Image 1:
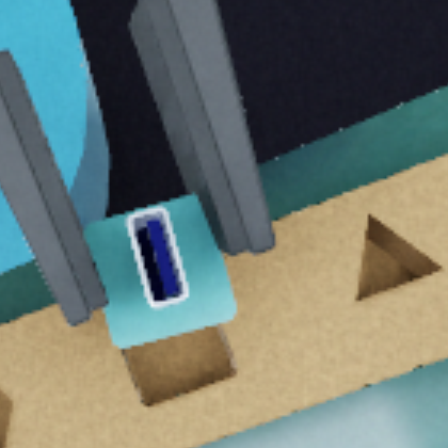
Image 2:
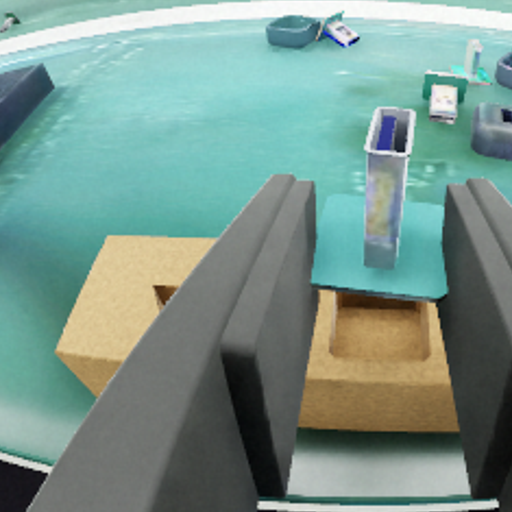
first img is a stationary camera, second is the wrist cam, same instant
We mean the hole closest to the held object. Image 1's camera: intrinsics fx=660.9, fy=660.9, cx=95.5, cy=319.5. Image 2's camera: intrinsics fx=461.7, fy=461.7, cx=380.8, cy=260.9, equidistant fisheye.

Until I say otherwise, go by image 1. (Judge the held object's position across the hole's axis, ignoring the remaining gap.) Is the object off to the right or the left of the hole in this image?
The left

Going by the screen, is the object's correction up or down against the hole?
The correction is down on the screen.

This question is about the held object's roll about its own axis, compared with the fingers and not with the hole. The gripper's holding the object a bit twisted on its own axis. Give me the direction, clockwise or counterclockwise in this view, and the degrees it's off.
Clockwise, 6°

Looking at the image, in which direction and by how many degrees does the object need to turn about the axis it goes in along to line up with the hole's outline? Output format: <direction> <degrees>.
counterclockwise 6

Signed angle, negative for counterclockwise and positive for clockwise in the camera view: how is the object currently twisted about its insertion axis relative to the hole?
6°

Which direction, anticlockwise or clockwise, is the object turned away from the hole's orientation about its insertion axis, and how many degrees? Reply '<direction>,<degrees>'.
clockwise,6

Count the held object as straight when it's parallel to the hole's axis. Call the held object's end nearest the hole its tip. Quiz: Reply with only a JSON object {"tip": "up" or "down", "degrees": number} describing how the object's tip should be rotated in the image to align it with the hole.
{"tip": "down", "degrees": 4}

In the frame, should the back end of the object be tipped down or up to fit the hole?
up

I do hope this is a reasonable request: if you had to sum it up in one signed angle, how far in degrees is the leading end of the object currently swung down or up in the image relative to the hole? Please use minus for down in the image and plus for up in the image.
+4°
